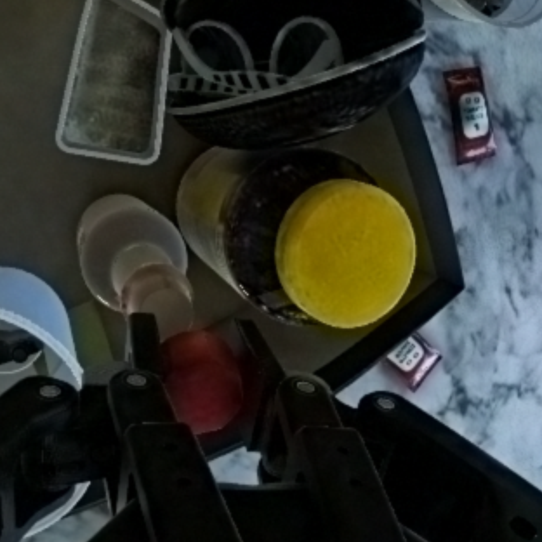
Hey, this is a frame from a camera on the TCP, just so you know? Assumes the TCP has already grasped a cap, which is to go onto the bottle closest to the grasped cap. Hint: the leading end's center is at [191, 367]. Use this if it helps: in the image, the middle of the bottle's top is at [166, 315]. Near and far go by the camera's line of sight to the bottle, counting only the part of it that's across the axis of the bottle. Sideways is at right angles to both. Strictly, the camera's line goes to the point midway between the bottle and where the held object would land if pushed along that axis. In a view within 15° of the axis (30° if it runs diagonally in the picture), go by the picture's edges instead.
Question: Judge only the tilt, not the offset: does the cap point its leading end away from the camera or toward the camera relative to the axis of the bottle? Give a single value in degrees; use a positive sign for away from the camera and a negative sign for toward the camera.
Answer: -10

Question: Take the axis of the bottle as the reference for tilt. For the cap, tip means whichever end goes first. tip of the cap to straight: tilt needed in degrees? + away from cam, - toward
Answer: +10°

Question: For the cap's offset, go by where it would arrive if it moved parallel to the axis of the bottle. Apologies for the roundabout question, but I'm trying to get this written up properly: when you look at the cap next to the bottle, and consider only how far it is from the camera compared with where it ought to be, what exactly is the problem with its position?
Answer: It's too far from the camera

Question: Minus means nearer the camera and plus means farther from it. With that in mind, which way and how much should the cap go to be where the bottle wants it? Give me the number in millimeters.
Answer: -6.7 mm

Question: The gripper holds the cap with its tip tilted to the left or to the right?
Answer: The tip is tilted to the right.

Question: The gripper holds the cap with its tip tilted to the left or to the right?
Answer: The tip is tilted to the right.
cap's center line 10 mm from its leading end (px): [196, 389]
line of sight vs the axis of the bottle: 19°
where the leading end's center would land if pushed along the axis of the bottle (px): [173, 333]
